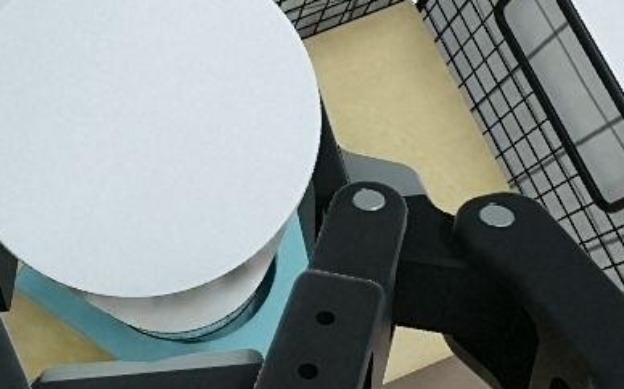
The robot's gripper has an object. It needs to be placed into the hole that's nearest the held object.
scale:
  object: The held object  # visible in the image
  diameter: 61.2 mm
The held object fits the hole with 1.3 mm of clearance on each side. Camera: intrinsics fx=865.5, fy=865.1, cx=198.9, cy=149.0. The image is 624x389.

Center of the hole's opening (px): (190, 254)
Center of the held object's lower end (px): (179, 253)
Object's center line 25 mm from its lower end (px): (176, 244)
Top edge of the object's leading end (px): (179, 169)
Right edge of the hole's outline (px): (277, 254)
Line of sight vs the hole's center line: 9°
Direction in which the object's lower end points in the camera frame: [0.01, 0.24, 0.97]
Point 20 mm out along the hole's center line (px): (189, 245)
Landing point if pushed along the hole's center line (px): (180, 258)

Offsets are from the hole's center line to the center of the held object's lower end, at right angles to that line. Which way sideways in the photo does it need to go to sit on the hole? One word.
right

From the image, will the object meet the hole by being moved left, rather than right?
No

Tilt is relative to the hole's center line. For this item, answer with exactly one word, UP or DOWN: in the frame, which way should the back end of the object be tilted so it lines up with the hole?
UP

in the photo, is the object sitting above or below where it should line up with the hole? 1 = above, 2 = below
2

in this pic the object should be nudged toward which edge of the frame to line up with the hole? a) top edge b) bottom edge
a

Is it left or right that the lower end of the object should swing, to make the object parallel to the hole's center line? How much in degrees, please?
0°
